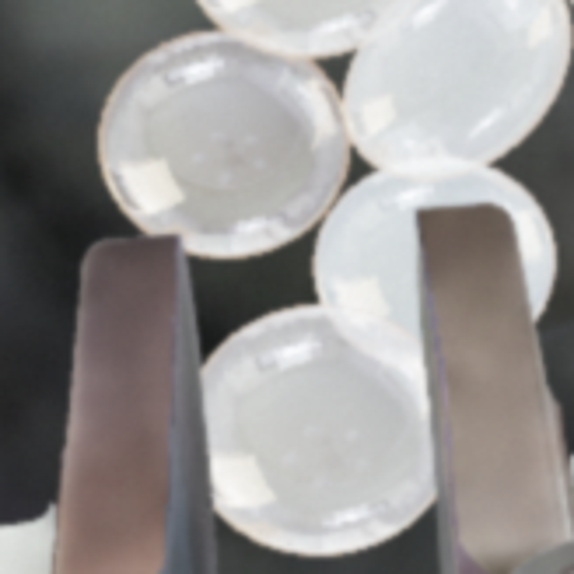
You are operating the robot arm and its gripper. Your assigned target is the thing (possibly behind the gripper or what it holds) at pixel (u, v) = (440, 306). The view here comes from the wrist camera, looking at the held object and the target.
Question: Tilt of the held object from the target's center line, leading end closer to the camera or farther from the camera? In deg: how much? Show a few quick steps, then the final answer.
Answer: If it were straight, the held object would be seen about 37° from end-on
It's seen about 31° from end-on
Its back end leans 37 - 31 = 6° closer to the camera, so its leading end points farther from the camera
Answer: 6° farther

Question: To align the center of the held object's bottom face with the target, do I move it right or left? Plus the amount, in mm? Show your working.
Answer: Leading end at (320, 406), target at (440, 306)
Gap along the axis ≈ 16.3 mm
Pushed straight on, it lands at (313, 276)
Its miss has a component of 123.0 px left
Scale that way ≈ 13.0 px/mm
Offset = 123.0 / 13.0 = 9.5 mm
Answer: 9.5 mm right

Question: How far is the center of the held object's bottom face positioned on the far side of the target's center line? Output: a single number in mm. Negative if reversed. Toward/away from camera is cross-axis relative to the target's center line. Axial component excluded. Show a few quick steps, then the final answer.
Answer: Leading end at (320, 406), target at (440, 306)
Gap along the axis ≈ 16.3 mm
Pushed straight on, it lands at (313, 276)
Its miss has a component of 41.3 px closer to the camera
Scale that way ≈ 10.65 px/mm
Offset = 41.3 / 10.65 = 3.9 mm
Answer: -3.9
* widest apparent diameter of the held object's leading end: 253 px
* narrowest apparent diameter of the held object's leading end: 217 px
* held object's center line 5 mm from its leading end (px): (322, 443)
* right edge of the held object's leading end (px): (446, 394)
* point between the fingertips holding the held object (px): (313, 341)
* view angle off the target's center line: 36°
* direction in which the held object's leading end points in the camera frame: [-0.07, -0.43, 0.90]
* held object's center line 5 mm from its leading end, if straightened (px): (323, 450)
